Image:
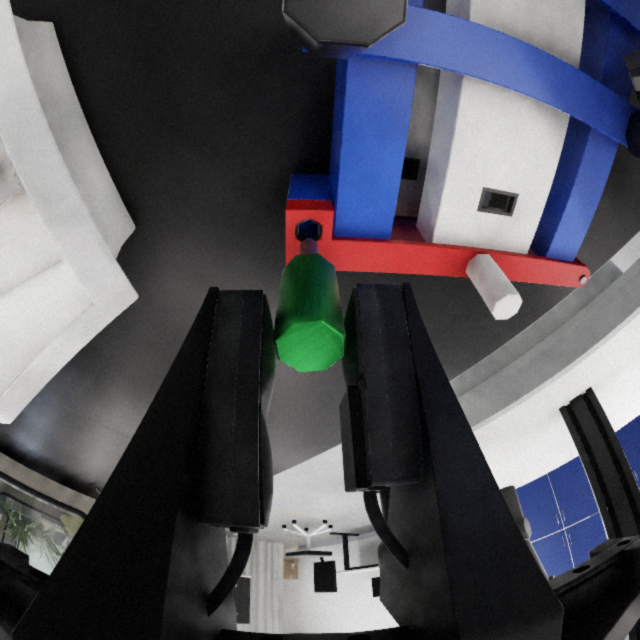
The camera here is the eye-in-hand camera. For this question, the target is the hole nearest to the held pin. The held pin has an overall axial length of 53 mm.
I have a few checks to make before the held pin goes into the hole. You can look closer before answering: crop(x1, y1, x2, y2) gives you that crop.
crop(240, 200, 350, 310)
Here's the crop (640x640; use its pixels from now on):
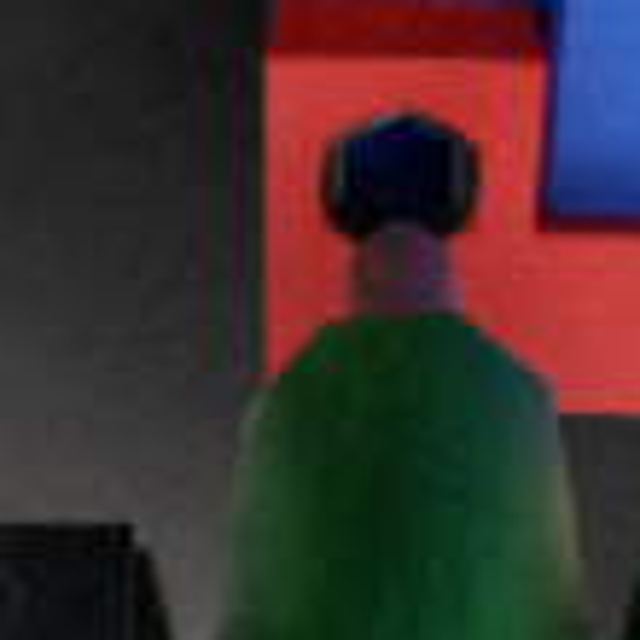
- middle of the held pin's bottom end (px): (401, 241)
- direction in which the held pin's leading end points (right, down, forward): [-0.03, -0.60, 0.80]
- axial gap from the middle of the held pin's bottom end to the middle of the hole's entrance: 3.1 mm
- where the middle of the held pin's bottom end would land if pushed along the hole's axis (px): (401, 216)
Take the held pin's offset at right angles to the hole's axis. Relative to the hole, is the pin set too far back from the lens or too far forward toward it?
Too far back from the lens, 2.1 mm.
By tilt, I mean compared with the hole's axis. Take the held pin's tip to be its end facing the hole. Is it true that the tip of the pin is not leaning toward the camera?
Yes
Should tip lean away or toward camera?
toward
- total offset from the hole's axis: 2.1 mm
